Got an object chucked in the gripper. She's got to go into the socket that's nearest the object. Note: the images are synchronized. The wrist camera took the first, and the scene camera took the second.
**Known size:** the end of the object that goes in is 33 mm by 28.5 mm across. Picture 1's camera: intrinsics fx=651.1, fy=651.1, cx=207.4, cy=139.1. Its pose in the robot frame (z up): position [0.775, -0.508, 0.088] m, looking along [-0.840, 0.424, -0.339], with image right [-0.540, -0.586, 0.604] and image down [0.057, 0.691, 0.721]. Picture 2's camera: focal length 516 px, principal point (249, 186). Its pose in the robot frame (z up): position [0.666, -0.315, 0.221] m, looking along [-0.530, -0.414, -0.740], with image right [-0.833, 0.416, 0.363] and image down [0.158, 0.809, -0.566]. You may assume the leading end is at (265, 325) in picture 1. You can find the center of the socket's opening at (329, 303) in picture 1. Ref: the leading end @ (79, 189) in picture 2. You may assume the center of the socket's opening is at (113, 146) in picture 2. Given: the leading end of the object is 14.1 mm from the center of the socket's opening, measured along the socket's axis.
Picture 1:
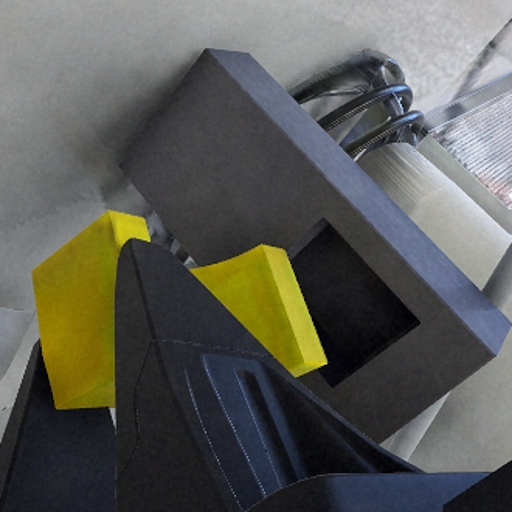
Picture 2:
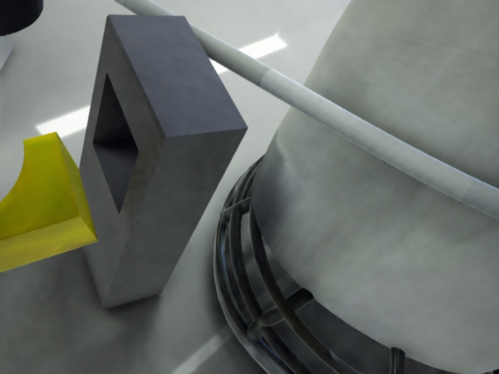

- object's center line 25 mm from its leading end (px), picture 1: (202, 319)
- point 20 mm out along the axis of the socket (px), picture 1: (298, 325)
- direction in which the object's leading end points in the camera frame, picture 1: [0.68, 0.25, 0.69]
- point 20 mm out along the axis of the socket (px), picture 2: (53, 153)
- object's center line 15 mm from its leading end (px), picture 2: (33, 203)
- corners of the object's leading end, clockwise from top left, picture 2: (57, 130), (79, 170), (99, 241), (79, 214)
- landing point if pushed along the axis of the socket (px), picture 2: (120, 183)
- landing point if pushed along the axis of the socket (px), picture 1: (288, 310)

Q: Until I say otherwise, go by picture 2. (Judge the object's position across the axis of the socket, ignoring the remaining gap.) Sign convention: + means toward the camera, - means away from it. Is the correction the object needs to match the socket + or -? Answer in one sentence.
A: The correction is -.

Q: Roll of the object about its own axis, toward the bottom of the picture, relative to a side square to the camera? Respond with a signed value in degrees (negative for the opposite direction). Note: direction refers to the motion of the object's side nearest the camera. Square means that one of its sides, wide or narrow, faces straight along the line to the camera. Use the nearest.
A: -22

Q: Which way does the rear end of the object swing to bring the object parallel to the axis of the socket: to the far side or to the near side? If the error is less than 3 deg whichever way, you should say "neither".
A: near side

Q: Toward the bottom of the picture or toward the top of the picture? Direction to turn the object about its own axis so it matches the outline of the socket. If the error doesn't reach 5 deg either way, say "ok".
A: up

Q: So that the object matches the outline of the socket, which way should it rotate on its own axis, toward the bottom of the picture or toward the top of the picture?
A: up

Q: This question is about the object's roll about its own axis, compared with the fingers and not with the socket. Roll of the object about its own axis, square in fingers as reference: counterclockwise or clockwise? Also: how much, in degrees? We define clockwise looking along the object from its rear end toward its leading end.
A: 10 deg clockwise

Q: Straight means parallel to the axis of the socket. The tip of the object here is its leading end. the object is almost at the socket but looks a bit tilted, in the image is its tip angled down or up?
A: its tip is angled up.
